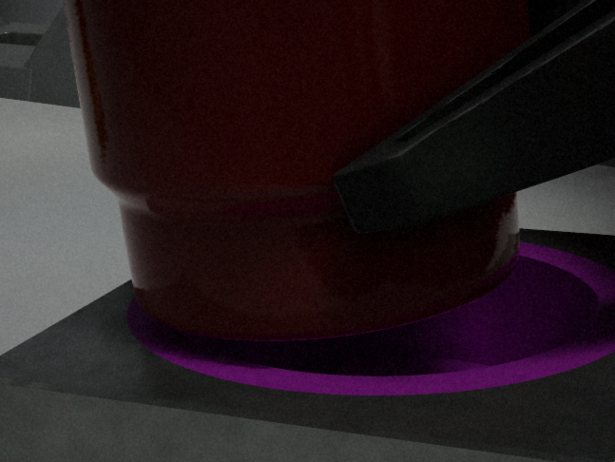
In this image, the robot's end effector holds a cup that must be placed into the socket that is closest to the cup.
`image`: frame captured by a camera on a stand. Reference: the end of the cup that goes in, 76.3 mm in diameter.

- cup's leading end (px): (326, 275)
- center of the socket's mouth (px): (382, 299)
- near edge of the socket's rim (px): (388, 376)
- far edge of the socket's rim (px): (378, 242)
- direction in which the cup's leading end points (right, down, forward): [0.12, 0.95, 0.29]
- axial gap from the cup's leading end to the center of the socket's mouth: 6 mm
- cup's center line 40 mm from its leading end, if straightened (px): (320, 53)

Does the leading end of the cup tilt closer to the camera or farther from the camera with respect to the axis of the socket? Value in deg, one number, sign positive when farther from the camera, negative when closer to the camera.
1

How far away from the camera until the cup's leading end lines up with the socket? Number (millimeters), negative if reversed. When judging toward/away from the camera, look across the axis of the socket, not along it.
3

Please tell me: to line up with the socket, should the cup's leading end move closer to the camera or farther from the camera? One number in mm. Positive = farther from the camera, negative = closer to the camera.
3
